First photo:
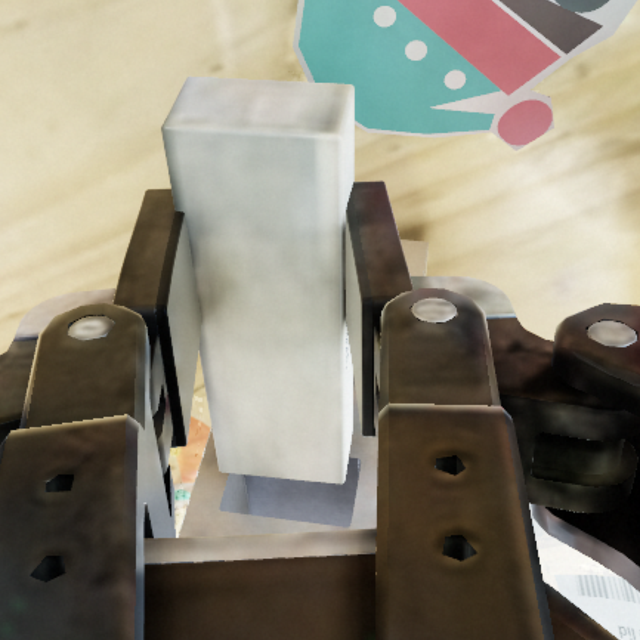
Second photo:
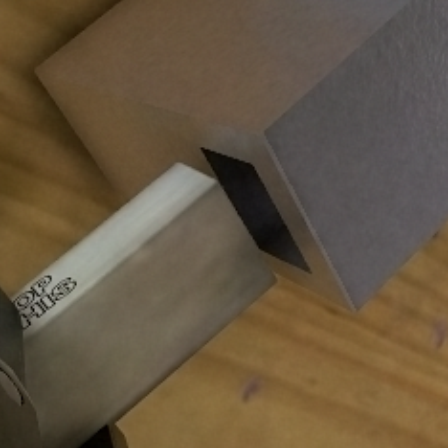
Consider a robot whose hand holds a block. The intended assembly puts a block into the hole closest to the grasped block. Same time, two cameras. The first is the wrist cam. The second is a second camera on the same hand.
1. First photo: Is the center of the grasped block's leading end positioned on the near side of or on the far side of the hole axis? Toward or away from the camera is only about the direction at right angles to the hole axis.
Far side

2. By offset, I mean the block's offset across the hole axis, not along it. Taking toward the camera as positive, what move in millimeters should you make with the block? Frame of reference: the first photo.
6.1 mm

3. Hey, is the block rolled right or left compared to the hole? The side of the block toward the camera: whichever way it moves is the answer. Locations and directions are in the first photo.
Right

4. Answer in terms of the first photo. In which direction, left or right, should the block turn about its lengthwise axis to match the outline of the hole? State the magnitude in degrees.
2° left

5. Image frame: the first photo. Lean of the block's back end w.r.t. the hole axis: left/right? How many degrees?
1° right

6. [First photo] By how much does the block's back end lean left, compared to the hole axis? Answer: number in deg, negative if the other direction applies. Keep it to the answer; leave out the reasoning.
-1

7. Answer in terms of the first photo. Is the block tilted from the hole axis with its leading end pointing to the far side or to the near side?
Near side

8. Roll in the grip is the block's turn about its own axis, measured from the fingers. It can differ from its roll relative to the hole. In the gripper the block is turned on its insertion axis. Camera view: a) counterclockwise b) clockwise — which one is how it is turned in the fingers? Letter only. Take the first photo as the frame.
b

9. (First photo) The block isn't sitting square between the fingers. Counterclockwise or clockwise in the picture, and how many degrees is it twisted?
Clockwise, 11°
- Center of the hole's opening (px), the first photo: [291, 484]
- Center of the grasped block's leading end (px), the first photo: [287, 449]
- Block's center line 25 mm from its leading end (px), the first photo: [280, 360]
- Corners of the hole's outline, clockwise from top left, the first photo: [237, 443], [361, 458], [350, 527], [218, 510]
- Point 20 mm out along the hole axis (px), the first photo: [285, 423]
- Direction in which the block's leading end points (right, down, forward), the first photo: [0.01, 0.71, 0.71]
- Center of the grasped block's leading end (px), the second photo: [229, 220]
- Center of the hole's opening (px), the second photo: [256, 210]
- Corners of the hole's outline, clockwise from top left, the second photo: [198, 146], [252, 164], [313, 275], [259, 249]
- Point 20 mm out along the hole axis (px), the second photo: [173, 287]
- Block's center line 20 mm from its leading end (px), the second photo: [144, 291]
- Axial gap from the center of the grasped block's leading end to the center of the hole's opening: 3.1 mm
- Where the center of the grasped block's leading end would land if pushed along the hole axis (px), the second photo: [241, 210]
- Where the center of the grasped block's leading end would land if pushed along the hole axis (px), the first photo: [288, 458]

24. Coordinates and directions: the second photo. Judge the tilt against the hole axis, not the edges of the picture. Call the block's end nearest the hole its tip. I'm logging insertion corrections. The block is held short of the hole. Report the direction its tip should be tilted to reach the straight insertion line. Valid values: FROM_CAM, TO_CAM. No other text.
FROM_CAM

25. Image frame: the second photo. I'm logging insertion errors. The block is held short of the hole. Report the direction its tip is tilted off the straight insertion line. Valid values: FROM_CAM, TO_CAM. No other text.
TO_CAM
